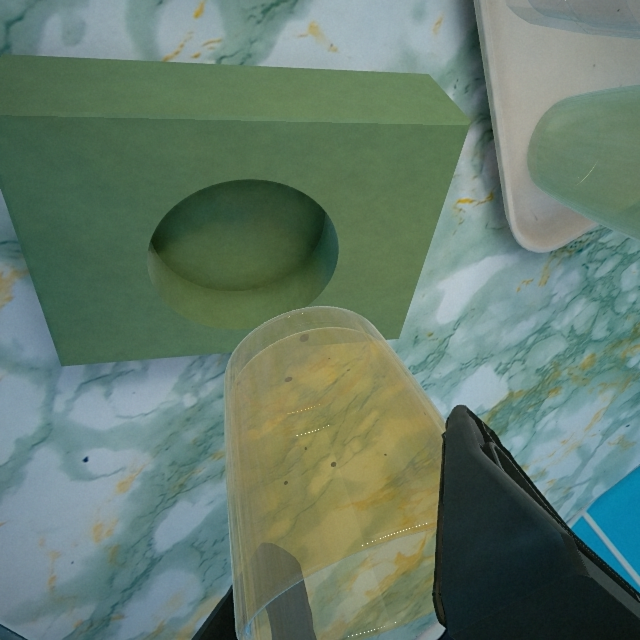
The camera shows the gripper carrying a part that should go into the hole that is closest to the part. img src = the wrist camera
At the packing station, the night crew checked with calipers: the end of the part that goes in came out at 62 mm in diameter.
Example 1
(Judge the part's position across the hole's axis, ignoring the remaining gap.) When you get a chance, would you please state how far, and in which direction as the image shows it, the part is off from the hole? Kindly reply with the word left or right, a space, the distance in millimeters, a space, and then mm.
right 11.5 mm

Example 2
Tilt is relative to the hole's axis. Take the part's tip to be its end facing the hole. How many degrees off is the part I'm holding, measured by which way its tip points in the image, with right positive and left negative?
-4°

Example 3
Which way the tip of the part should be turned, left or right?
It should be turned to the right.

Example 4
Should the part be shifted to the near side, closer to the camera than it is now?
Yes

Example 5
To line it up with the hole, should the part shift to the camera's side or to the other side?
the camera's side
